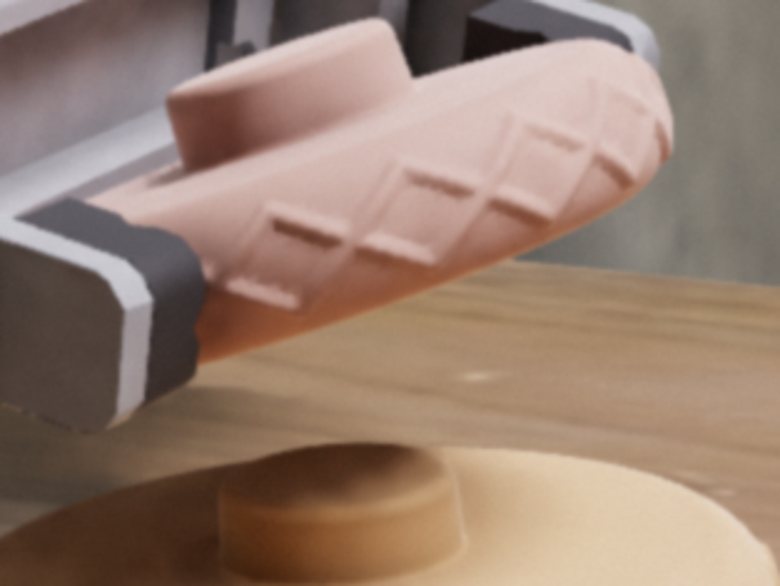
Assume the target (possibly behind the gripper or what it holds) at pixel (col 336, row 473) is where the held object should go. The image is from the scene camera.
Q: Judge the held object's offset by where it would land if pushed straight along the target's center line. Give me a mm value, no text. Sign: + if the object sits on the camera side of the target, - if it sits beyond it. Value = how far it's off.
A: -5.4
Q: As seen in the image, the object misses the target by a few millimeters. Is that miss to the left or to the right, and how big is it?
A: To the right, 3.5 mm
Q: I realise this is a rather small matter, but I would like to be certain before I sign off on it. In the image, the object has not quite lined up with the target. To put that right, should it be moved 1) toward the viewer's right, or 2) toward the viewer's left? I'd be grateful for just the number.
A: 2
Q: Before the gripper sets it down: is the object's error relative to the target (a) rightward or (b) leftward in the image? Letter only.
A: a
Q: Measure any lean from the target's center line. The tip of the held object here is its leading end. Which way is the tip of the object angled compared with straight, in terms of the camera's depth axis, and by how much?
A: Toward the camera, 9°
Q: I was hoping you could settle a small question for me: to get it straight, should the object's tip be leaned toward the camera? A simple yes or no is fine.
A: No
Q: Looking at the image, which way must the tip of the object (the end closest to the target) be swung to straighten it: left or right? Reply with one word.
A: left
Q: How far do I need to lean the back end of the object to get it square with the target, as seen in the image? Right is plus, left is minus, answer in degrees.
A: 15°
